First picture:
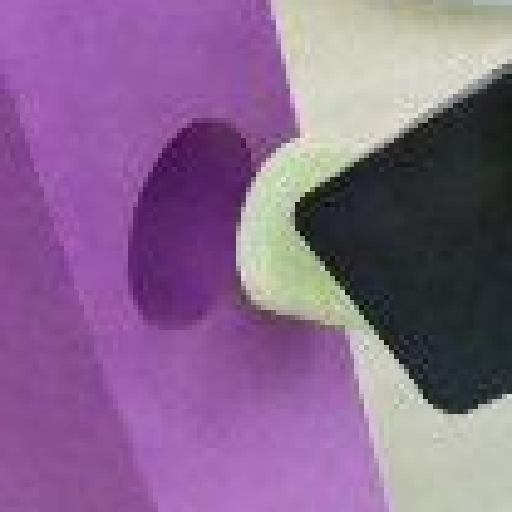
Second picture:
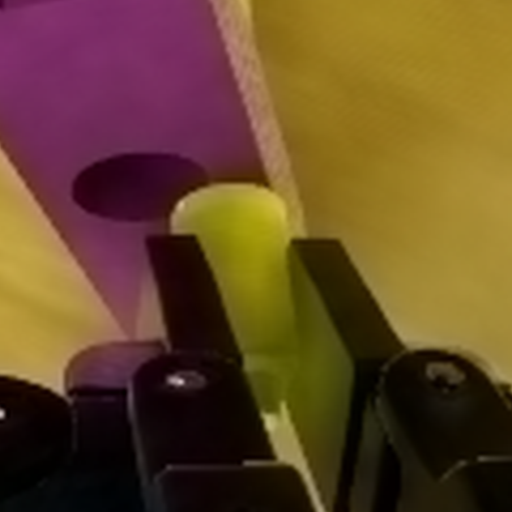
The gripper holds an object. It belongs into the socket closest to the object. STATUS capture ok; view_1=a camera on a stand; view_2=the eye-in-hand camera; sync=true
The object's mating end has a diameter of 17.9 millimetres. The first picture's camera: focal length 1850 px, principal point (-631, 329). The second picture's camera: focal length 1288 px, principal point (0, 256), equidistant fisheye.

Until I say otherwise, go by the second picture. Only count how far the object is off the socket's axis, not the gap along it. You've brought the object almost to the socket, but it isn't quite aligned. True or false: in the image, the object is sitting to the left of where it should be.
False
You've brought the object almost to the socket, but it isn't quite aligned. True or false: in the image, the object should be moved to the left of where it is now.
True
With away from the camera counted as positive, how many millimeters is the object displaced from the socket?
6.8 mm
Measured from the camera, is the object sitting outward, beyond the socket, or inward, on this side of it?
Outward
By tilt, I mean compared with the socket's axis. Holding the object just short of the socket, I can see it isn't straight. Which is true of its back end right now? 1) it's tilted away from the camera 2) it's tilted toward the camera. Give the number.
2
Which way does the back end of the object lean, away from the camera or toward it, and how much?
Toward the camera, 3 degrees.
